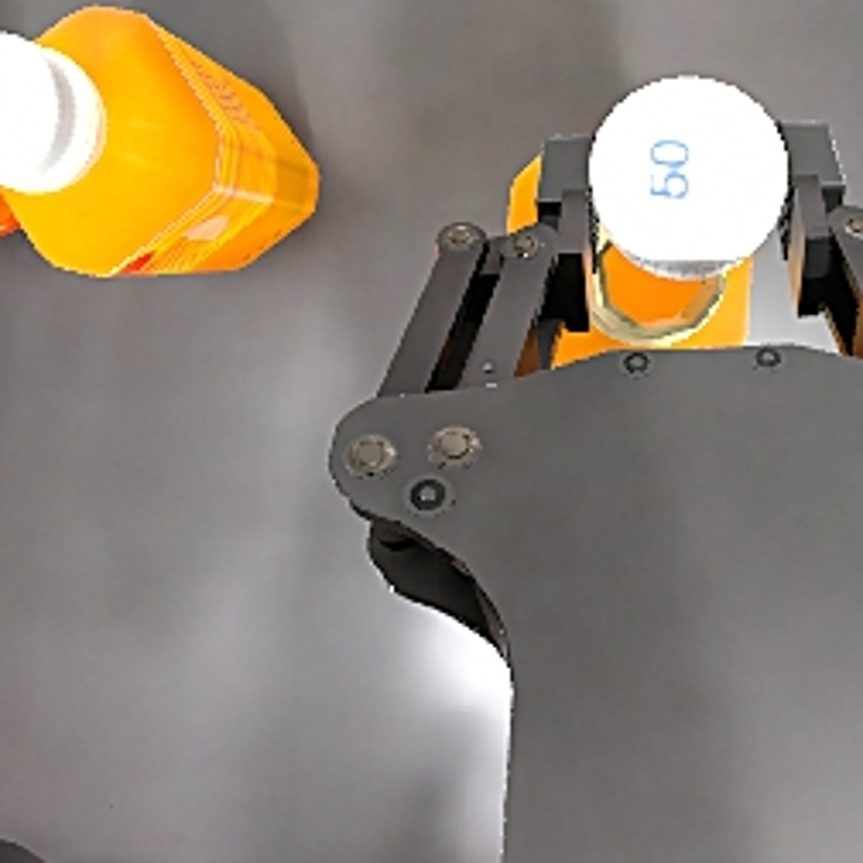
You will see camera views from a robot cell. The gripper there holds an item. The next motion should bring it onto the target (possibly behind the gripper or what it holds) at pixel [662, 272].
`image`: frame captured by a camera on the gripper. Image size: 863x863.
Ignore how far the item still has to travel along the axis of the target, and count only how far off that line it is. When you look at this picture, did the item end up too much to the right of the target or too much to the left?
right

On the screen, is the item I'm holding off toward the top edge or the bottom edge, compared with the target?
top

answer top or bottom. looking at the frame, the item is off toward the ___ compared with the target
top

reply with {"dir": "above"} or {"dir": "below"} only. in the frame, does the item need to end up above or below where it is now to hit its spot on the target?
{"dir": "below"}

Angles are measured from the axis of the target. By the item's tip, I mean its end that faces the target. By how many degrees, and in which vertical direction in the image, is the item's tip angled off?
6° down

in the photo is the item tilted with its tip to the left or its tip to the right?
right

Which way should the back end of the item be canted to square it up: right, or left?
It should be canted right.
